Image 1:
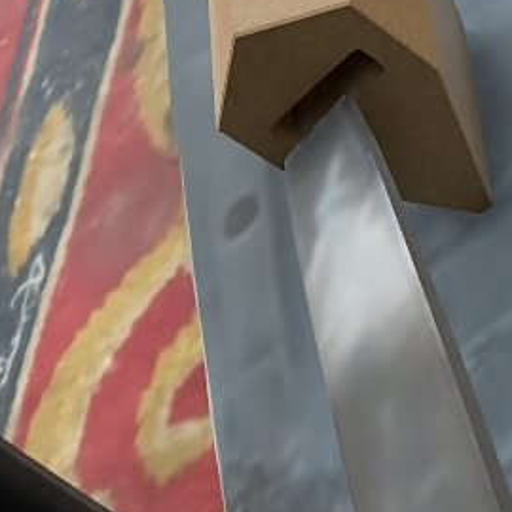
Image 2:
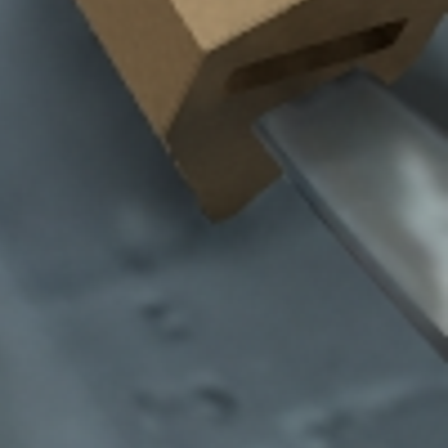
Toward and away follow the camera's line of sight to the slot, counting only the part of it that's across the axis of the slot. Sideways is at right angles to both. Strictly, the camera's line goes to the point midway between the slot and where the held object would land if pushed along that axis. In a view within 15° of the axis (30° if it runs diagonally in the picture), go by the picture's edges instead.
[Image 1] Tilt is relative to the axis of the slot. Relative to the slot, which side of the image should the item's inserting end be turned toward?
Right

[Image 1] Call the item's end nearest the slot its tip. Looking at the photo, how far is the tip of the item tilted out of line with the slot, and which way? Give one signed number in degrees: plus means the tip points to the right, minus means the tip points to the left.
-6°

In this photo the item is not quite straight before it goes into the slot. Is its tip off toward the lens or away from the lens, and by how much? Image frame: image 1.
Away from the lens, 9°

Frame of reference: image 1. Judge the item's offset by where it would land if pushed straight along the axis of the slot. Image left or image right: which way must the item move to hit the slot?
Image right

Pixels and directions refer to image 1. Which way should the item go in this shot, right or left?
It should go right.

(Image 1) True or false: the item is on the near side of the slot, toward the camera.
False

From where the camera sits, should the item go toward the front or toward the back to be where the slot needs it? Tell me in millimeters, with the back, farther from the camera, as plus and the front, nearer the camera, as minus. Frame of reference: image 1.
-2.4 mm

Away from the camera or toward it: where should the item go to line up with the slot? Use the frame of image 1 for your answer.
Toward it
